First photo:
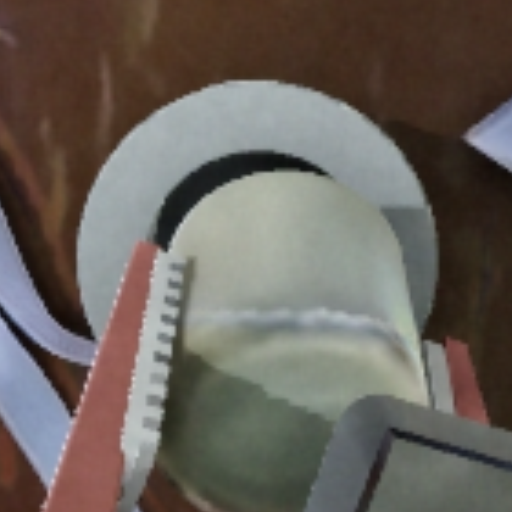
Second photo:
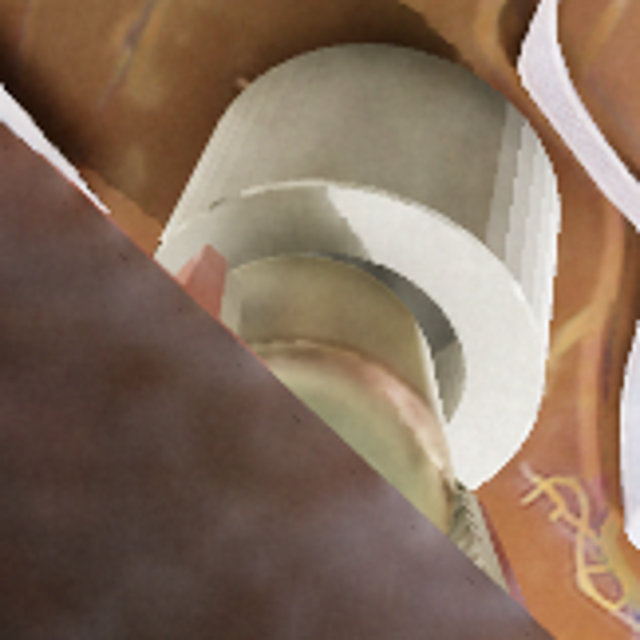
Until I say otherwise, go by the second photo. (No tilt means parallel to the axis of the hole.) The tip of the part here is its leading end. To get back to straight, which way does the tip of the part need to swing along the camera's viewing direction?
Toward the camera
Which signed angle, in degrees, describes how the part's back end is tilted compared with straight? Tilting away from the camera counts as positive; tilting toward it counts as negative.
-20°
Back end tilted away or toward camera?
toward
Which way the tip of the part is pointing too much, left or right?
It points too much to the left.
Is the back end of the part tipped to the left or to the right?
right
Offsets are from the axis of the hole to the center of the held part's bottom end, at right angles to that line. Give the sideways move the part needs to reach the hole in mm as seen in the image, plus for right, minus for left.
+4.0 mm
